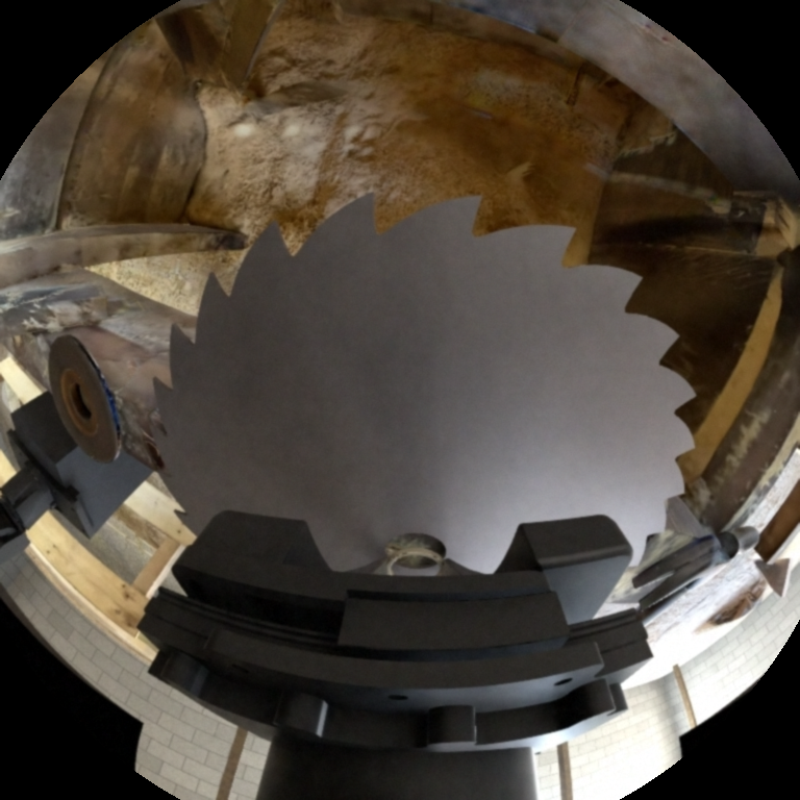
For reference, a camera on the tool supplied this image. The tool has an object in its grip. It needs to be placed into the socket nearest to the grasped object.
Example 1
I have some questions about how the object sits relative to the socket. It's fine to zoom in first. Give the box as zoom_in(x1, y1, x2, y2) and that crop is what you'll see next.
zoom_in(350, 480, 470, 600)
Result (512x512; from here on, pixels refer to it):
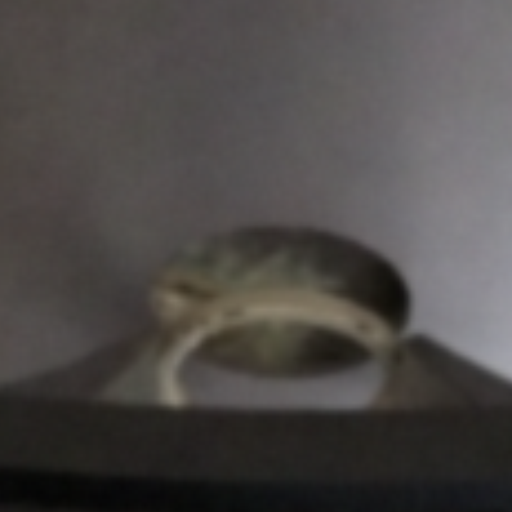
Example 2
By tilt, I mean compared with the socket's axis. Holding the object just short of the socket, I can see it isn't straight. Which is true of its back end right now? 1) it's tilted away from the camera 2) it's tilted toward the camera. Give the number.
2
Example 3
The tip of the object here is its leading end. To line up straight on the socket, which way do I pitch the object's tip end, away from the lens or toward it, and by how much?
Toward the lens, 5°
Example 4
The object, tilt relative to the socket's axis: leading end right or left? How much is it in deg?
1° left
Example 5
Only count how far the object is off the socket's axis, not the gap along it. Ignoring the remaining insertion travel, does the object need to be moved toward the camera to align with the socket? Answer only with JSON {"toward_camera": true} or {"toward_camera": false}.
{"toward_camera": true}
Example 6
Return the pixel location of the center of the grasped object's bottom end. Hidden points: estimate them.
[280, 369]
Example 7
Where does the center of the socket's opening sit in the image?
[280, 308]
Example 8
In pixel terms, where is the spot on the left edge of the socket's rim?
[149, 300]
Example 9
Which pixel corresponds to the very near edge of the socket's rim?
[285, 225]
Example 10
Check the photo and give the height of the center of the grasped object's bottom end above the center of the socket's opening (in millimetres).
2.5
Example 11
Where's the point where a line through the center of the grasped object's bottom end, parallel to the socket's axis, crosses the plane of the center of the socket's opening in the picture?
[281, 353]
